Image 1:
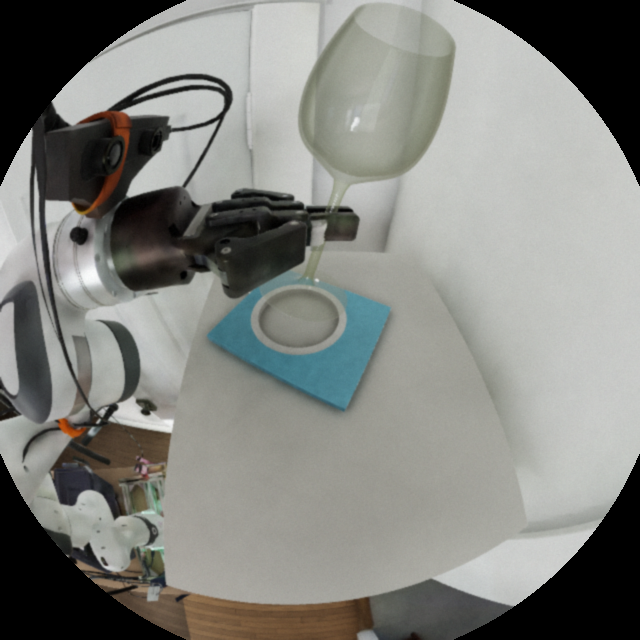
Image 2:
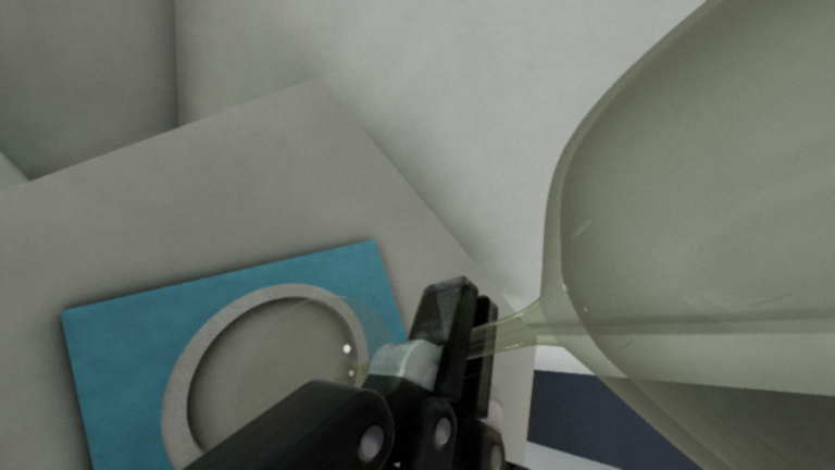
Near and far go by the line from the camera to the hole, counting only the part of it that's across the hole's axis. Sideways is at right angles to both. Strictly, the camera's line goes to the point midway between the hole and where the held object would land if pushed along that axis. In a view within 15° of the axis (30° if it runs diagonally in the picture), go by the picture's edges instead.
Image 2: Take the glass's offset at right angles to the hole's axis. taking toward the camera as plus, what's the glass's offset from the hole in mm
-9.4 mm
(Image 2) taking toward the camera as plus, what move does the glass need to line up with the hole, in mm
+9.4 mm
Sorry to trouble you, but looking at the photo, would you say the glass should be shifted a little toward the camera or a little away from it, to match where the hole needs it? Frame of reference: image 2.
toward
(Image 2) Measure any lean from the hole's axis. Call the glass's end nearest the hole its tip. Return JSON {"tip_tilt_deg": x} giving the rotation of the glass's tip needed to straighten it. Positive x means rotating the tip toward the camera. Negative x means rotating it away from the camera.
{"tip_tilt_deg": -2.0}
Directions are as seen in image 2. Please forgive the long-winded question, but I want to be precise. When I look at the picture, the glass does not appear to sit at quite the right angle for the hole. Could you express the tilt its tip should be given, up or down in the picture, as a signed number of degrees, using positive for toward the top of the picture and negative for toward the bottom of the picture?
+14.8°
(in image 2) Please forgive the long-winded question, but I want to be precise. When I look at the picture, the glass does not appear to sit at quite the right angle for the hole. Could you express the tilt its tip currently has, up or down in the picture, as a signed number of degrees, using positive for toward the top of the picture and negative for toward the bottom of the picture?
-14.8°
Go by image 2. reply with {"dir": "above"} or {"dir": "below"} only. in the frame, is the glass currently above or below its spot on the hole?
{"dir": "above"}
